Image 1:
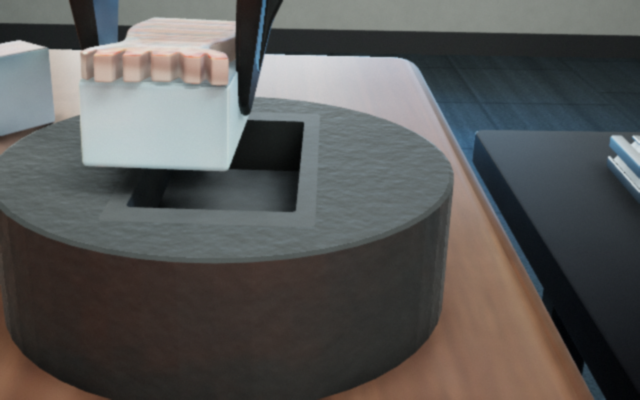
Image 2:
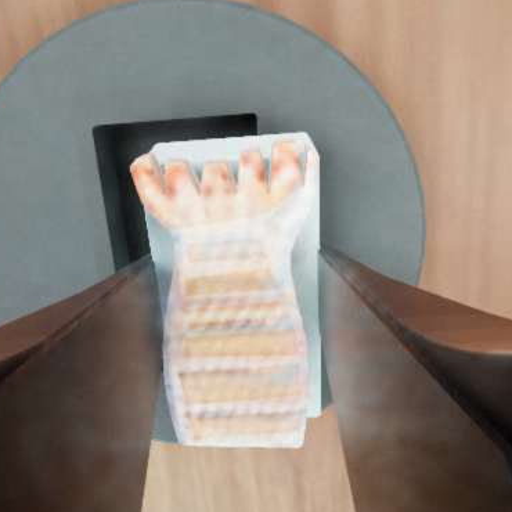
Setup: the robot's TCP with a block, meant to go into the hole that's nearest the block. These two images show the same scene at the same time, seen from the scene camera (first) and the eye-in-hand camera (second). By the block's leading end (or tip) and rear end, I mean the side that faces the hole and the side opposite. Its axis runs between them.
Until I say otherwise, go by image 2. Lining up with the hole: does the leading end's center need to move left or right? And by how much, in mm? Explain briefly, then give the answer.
Leading end at (240, 264), hole at (188, 255)
Gap along the axis ≈ 5.6 mm
Pushed straight in, it lands at (240, 257)
Its miss has a component of 51.7 px right
Scale that way ≈ 3.64 px/mm
Offset = 51.7 / 3.64 = 14.2 mm
So: Left, 14.2 mm
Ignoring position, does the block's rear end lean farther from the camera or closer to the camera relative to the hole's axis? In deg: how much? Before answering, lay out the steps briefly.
Leading end at (240, 264)
20 mm back along its center line: (239, 301)
If it were straight, that would be at (239, 295)
The difference has a component of 6.3 px farther from the camera
At about 4.01 px/mm, that's 6.3 / 4.01 = 1.6 mm
Its rear end leans asin(1.6 / 20) = 5° that way, so its leading end points closer to the camera
So: Farther, 5°
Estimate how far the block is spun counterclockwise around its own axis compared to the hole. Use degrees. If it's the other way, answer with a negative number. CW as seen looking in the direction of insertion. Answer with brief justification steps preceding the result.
Across its leading end, its midline runs from (171, 268) to (310, 260)
Matched to the hole, that would run from (171, 268) to (310, 260)
So it's rolled about 0°
So: 0
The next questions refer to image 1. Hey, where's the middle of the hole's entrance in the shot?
(226, 158)
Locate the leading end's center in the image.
(176, 136)
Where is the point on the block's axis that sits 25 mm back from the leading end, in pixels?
(175, 48)
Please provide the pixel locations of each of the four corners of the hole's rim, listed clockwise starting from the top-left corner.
(173, 117), (304, 121), (295, 212), (125, 207)
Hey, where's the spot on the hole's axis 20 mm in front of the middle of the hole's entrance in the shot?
(225, 90)
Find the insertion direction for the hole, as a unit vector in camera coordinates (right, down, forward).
[-0.03, 0.92, 0.39]
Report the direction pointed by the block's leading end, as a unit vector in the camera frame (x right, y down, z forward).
[-0.04, 0.95, 0.31]
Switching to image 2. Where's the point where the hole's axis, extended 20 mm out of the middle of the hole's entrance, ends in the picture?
(179, 283)
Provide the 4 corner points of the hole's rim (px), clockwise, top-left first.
(91, 125), (257, 112), (271, 366), (131, 373)
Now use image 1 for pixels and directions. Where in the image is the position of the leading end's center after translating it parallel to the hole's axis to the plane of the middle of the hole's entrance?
(177, 155)
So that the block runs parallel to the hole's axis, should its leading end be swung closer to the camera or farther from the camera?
Farther
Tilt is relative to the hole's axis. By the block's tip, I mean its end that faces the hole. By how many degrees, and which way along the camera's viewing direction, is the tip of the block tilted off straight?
4° toward the camera
